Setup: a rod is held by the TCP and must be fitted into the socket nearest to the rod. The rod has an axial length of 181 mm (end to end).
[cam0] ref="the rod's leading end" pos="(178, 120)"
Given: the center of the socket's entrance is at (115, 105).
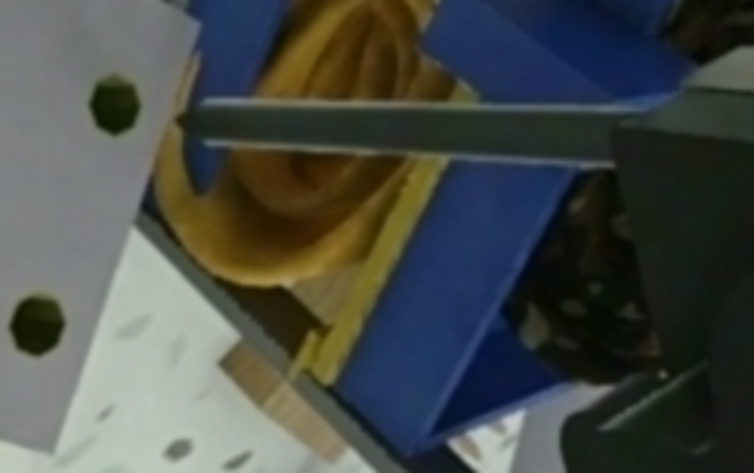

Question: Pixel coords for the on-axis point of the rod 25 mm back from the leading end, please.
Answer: (289, 124)

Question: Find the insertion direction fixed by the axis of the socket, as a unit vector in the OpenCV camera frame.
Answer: [-0.60, 0.05, 0.80]

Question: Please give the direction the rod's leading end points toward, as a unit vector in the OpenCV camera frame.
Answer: [-0.62, 0.00, 0.79]

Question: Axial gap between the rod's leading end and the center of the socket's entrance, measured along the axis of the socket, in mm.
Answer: 12.6 mm

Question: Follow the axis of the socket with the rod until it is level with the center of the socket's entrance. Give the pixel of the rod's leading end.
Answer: (131, 123)

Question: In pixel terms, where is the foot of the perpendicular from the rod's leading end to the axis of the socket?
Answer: (161, 101)

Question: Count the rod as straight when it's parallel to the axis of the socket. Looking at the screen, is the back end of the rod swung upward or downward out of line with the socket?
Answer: downward

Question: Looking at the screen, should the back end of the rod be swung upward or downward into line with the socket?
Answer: upward

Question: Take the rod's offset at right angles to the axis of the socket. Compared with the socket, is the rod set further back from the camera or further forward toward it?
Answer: Further back

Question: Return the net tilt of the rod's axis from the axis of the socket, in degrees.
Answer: 3.5

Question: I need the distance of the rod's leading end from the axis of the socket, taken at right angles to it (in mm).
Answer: 4.1
